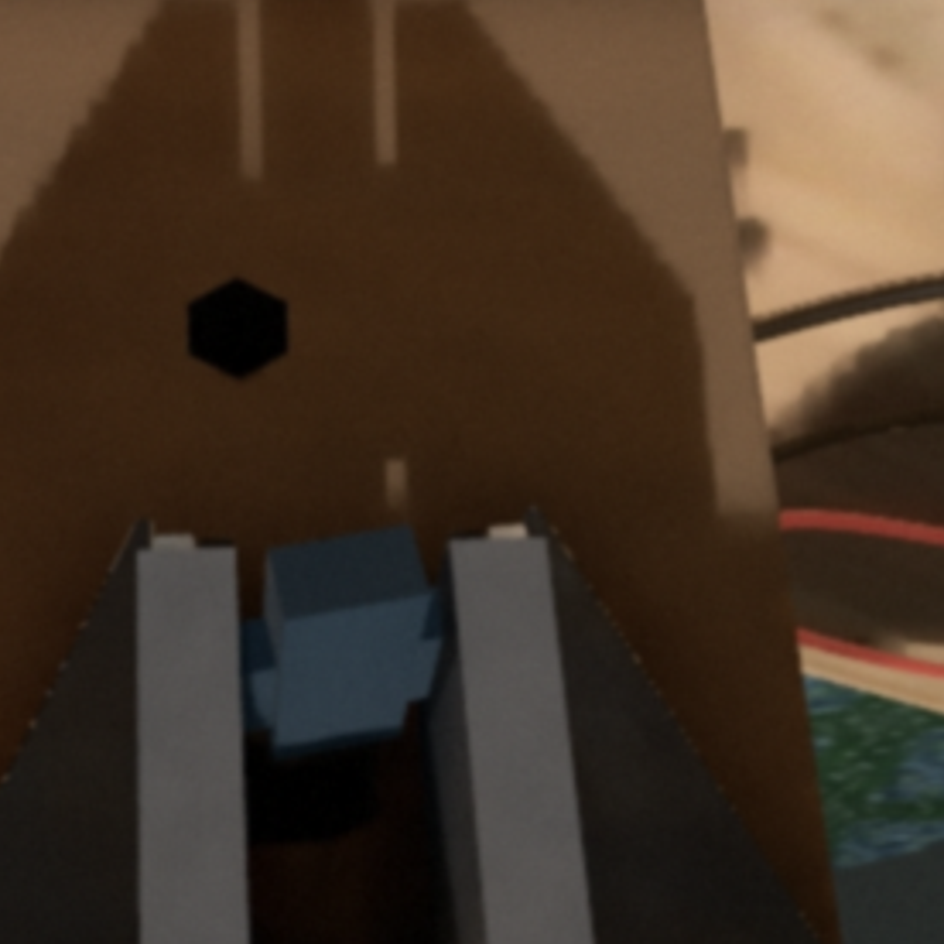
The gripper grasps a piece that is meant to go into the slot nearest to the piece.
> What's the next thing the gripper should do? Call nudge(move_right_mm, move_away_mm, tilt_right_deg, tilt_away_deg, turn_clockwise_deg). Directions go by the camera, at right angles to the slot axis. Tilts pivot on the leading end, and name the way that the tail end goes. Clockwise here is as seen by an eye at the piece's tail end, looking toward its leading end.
nudge(-5.6, -2.8, 0, -5, 10)

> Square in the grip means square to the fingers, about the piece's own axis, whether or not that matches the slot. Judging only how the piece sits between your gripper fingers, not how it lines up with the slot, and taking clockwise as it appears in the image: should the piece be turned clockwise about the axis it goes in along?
Yes
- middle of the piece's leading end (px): (329, 714)
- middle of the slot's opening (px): (247, 780)
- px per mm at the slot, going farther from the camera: 13.5
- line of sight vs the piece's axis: 22.1°
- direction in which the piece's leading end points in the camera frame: [-0.07, 0.53, 0.85]

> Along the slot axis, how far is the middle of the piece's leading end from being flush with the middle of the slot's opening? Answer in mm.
Can't tell exactly when looking along the axis: roughly 4 to 20 mm. A look from the side would settle it.
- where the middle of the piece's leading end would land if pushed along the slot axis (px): (325, 747)
